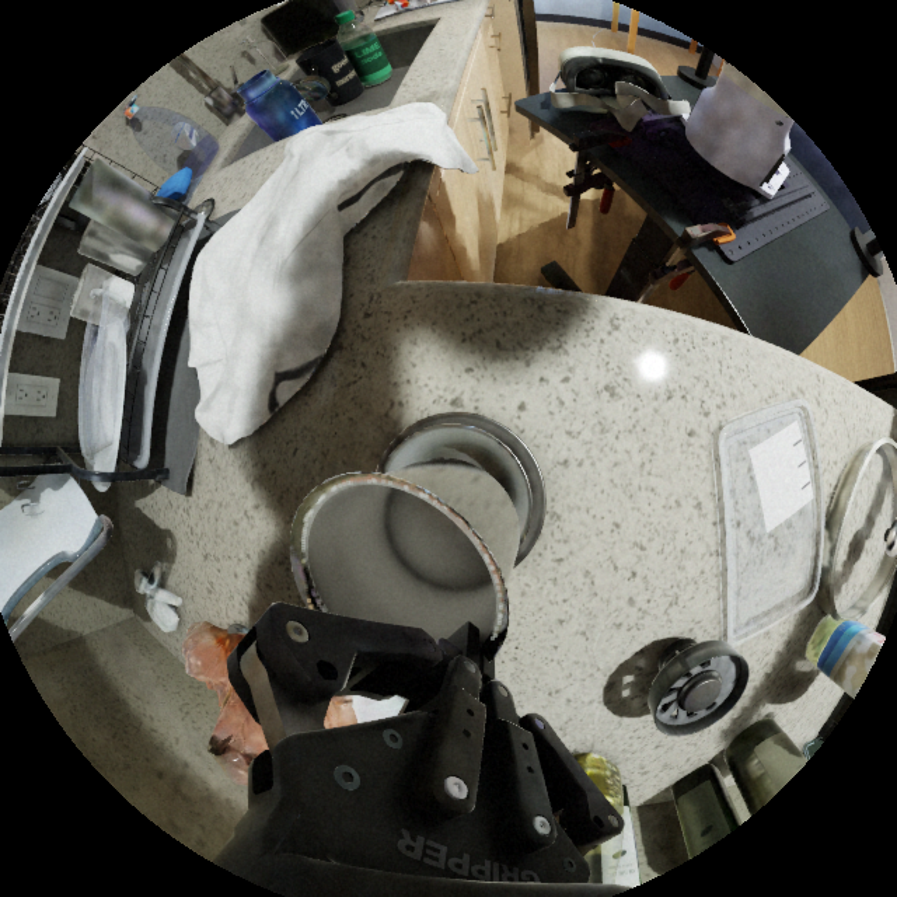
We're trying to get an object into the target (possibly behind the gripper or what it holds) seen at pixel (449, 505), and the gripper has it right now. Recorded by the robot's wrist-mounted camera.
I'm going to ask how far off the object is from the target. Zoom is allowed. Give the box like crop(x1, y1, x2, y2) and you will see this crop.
crop(320, 350, 600, 630)
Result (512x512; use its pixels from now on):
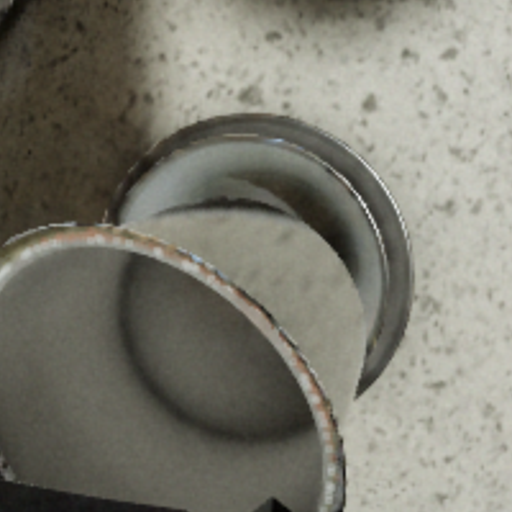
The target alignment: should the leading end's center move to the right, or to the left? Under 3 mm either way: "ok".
Left
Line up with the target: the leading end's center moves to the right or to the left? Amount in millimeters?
Left, 3.8 mm
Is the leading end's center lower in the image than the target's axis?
Yes
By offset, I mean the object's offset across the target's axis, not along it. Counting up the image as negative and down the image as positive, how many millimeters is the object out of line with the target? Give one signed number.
+10.2 mm
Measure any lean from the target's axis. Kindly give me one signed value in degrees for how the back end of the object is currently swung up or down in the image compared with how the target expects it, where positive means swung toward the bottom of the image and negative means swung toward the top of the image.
+8°
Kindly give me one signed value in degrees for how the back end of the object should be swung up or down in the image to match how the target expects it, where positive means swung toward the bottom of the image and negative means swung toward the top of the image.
-8°
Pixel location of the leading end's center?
[234, 326]
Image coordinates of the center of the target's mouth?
[238, 284]
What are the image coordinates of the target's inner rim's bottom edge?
[238, 418]
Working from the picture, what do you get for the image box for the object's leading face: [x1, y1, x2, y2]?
[121, 197, 364, 438]
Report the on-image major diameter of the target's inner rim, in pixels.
281 px
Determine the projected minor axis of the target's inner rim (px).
268 px
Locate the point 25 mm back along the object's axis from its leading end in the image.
[206, 355]
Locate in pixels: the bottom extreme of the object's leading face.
[240, 437]
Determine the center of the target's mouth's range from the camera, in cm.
22.5 cm
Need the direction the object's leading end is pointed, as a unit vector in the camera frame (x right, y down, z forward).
[0.33, -0.14, 0.93]
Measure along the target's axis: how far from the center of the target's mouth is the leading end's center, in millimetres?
Can't tell exactly at this size: about 10 to 33 mm. A closer look would help.
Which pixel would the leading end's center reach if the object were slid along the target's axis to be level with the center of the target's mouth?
[248, 312]
